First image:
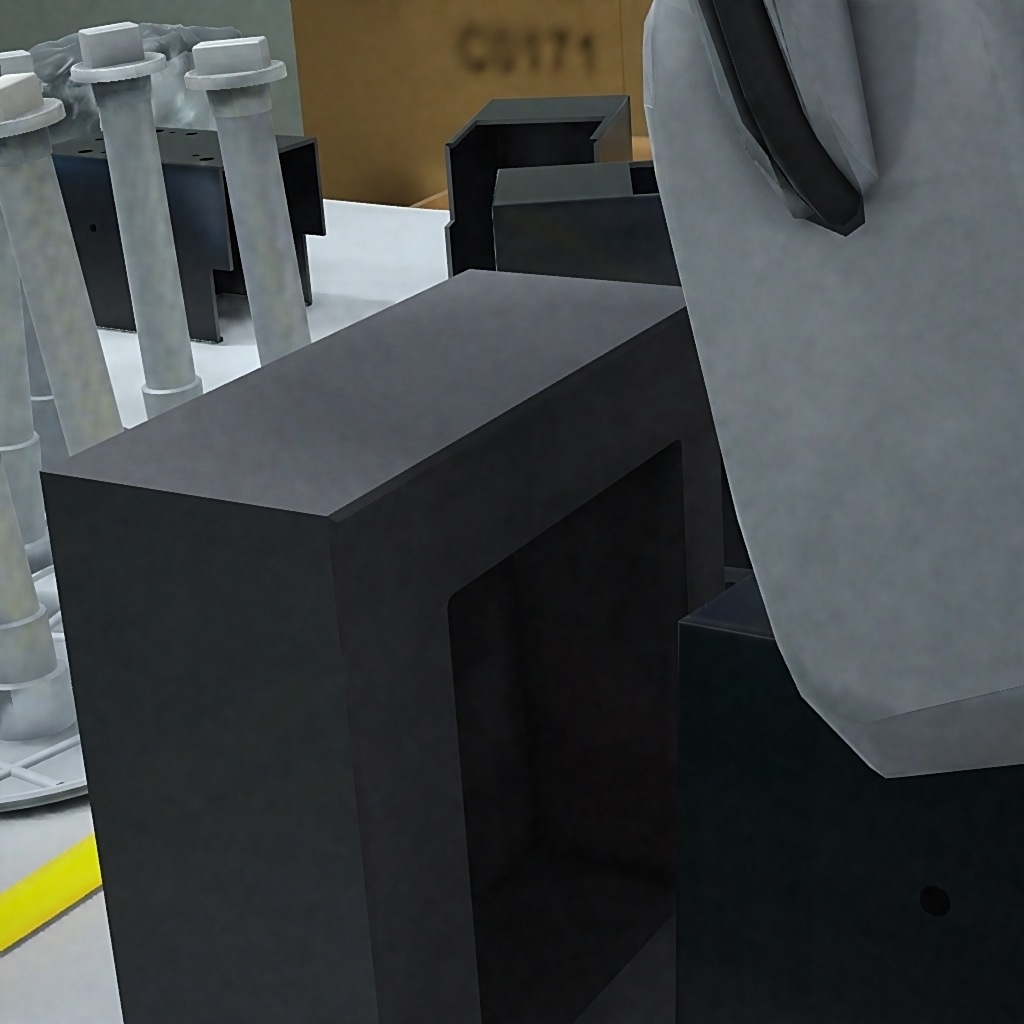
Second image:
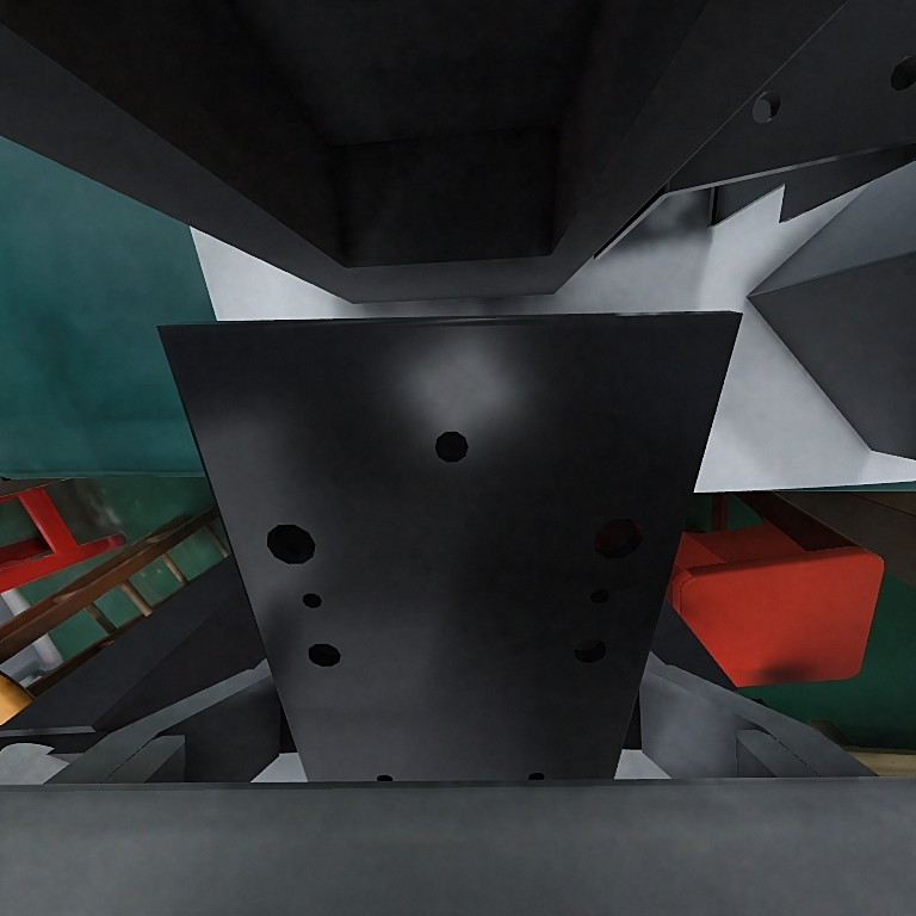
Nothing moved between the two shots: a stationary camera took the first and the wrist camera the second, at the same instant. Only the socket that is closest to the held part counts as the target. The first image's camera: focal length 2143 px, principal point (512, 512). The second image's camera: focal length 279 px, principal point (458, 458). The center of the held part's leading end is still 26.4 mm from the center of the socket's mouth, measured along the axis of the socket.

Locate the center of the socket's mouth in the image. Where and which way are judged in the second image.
(418, 190)
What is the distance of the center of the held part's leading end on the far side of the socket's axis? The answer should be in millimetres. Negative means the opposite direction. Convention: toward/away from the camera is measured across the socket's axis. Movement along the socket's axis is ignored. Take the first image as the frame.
6.3
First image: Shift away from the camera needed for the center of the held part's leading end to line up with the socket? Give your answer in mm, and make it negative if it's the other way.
-6.3
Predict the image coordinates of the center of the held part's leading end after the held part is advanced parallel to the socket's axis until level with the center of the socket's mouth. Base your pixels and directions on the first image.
(608, 764)
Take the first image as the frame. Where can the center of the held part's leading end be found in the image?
(773, 799)
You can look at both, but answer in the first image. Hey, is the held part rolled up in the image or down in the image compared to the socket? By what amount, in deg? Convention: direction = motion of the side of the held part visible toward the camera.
Up, 5°
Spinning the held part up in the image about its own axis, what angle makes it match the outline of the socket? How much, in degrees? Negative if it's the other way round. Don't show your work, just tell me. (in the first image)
-5
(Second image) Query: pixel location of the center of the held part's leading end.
(453, 341)
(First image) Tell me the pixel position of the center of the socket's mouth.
(589, 761)
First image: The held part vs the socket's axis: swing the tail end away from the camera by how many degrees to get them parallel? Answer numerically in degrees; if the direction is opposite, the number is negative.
0
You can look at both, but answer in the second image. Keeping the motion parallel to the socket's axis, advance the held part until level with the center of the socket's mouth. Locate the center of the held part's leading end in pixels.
(449, 197)
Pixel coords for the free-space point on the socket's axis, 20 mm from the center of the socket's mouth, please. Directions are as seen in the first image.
(714, 787)
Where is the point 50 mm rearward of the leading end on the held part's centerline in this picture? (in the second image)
(457, 530)
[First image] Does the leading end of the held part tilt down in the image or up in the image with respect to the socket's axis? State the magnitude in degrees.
Up, 1°
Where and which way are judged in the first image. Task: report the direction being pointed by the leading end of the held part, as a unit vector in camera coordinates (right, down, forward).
[-0.86, -0.14, 0.50]
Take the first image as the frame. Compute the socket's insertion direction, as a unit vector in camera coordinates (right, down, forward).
[-0.86, -0.13, 0.50]
